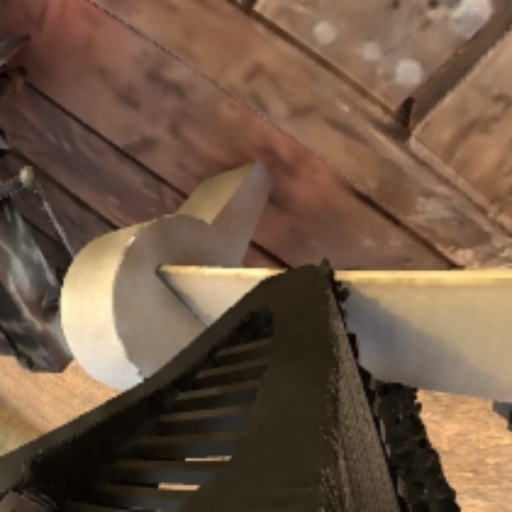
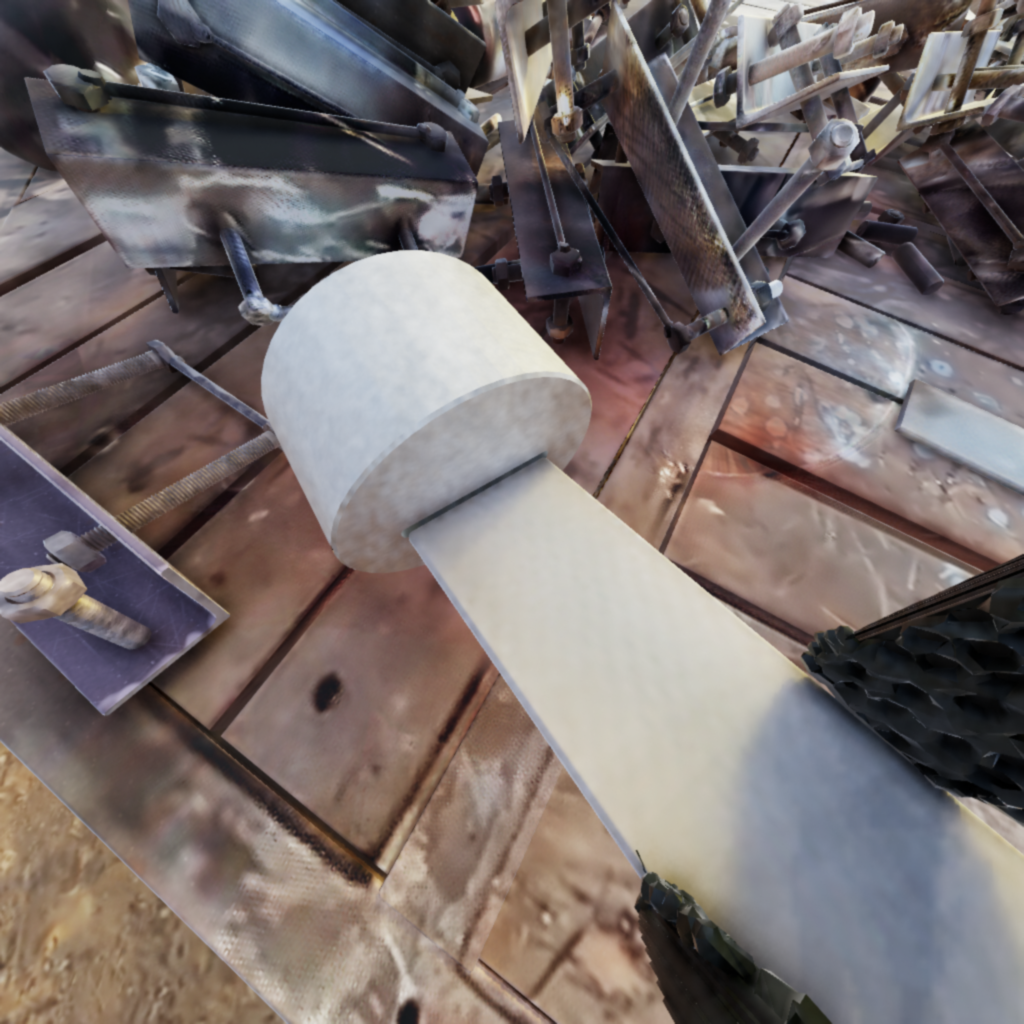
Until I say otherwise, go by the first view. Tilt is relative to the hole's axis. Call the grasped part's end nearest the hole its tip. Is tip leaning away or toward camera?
away
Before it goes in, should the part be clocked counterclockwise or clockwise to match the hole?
counterclockwise
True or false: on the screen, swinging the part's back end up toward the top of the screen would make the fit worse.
False
